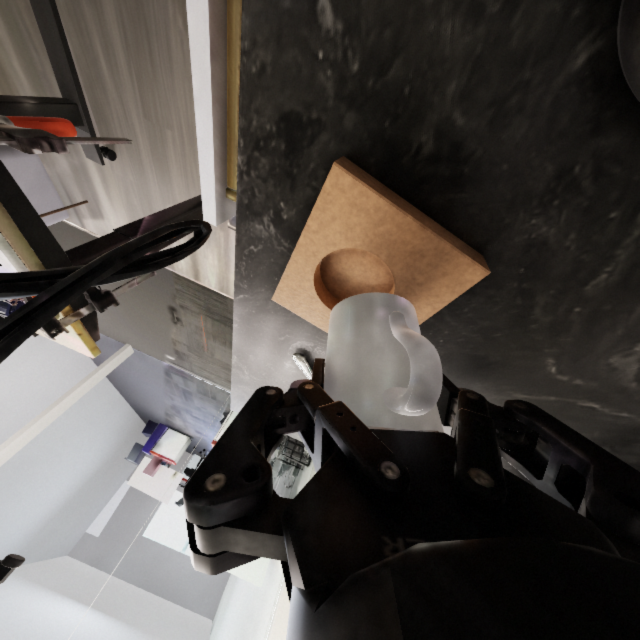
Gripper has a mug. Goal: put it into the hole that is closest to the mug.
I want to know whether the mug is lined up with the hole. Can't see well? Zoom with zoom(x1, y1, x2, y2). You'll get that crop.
zoom(210, 190, 520, 500)
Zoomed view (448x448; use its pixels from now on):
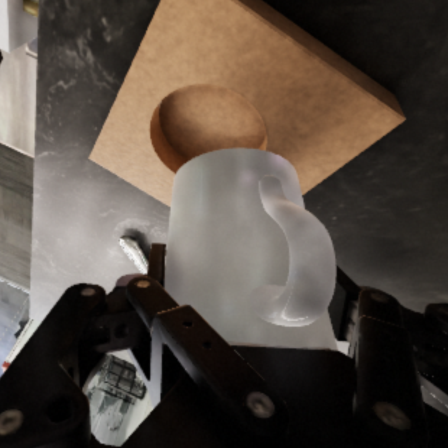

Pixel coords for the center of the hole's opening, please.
[205, 140]

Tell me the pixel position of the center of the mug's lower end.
[232, 181]

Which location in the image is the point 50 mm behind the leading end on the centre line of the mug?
[237, 273]

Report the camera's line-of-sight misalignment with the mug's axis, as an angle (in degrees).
60°

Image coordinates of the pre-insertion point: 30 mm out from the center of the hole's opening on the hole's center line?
[194, 170]

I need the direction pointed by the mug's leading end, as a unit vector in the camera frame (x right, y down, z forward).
[0.06, -0.87, 0.48]

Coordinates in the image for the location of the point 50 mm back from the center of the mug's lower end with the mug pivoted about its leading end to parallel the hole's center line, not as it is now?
[217, 254]

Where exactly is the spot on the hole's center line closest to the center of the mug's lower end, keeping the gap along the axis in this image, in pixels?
[195, 168]

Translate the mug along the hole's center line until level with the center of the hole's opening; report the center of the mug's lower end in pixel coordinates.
[238, 151]

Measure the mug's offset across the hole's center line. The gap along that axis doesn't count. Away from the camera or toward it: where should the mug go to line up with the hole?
Toward it

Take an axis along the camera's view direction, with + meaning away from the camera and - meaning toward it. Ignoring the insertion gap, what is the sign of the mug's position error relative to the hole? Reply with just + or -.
+

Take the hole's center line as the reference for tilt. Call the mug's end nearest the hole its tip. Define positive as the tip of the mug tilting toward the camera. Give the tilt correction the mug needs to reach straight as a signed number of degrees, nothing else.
-18

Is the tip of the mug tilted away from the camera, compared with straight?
No

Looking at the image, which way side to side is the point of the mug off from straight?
Left

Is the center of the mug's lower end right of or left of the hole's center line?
right

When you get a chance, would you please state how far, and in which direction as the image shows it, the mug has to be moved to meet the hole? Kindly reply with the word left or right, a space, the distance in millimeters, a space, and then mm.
left 21 mm
